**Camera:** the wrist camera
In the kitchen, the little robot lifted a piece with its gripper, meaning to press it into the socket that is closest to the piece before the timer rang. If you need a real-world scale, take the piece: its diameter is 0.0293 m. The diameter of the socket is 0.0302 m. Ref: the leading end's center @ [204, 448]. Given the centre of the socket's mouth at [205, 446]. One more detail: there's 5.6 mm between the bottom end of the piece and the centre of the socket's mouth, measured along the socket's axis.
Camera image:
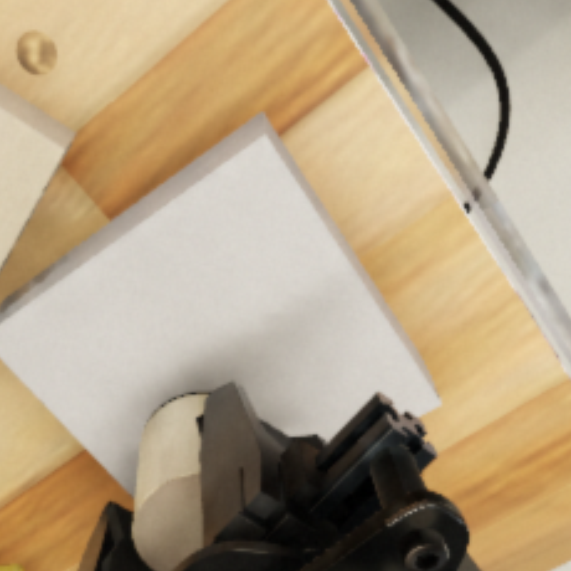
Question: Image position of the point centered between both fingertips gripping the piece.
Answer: [198, 478]
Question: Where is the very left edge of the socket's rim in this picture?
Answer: [141, 442]
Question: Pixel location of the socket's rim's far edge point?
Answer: [202, 497]
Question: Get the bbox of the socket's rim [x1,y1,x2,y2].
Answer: [141, 391, 268, 497]
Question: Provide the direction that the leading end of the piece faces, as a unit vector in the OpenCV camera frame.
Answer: [-0.04, -0.52, 0.85]
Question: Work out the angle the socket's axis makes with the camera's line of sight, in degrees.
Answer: 34
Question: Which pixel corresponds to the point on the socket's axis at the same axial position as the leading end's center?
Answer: [204, 460]
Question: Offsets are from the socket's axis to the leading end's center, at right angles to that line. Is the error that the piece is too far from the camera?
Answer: No
